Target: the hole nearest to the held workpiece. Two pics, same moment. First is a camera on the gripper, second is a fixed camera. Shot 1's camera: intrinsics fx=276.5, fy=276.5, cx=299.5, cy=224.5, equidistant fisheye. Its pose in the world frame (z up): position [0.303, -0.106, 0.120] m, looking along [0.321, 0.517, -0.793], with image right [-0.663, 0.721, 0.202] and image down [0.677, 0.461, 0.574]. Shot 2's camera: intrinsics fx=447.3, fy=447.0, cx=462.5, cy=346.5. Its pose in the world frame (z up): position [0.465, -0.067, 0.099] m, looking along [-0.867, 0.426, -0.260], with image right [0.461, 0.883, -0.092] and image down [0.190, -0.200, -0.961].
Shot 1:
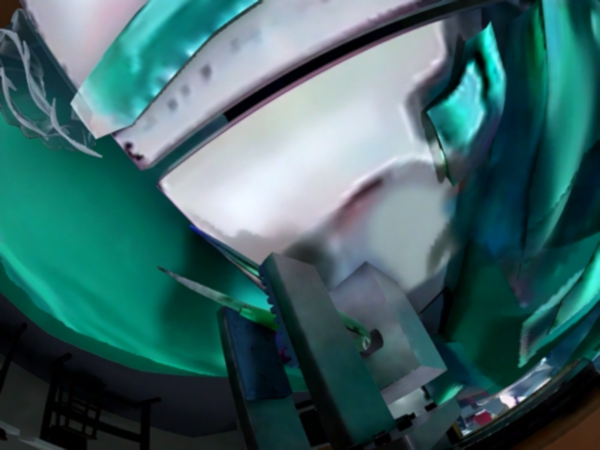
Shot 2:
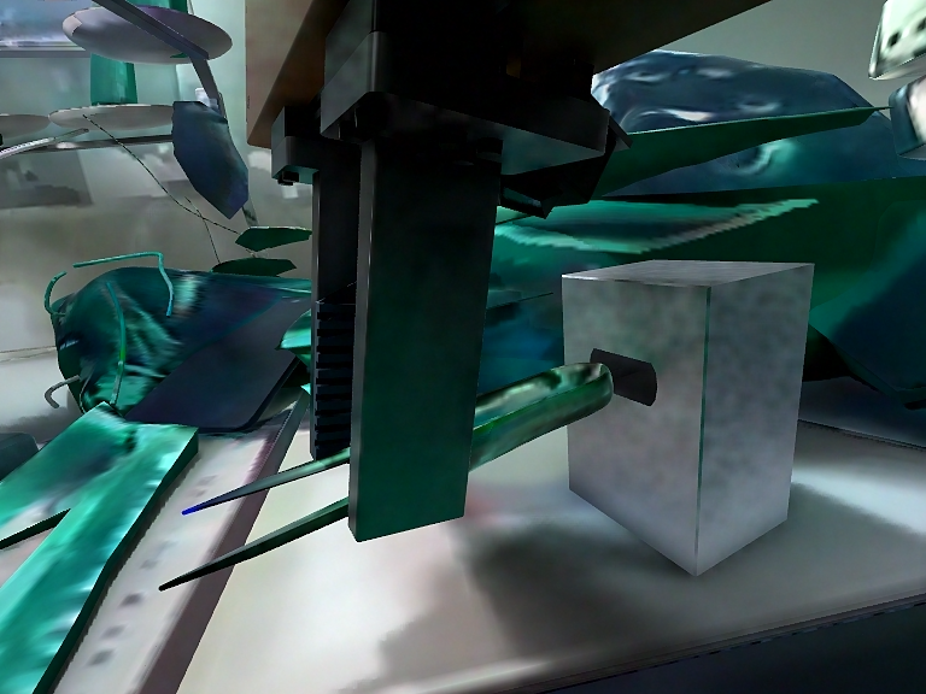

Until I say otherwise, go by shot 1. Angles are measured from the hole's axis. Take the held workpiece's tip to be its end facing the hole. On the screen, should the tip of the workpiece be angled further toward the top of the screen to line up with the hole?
Yes
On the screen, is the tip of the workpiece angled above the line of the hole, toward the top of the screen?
No
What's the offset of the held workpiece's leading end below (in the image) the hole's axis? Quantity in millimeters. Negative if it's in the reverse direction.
-2
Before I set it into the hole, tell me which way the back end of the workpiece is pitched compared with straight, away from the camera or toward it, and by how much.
Away from the camera by 2.6°
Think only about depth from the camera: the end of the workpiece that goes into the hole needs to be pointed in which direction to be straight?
Away from the camera
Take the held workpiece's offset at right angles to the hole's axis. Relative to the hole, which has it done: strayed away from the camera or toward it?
toward
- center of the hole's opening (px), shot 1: (364,347)
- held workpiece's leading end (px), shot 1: (364,343)
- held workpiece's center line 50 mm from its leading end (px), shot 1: (301,315)
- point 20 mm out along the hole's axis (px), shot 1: (343,341)
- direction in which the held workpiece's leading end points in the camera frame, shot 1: [0.72, 0.52, 0.46]
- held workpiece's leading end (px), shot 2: (605,376)
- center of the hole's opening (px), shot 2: (620,375)
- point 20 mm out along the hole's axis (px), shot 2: (567,392)
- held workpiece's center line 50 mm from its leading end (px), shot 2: (458,435)
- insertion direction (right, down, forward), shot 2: [0.88, -0.20, 0.43]
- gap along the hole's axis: 3 mm
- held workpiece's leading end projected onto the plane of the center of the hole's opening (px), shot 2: (613,374)
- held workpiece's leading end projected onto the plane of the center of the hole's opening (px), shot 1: (367,344)
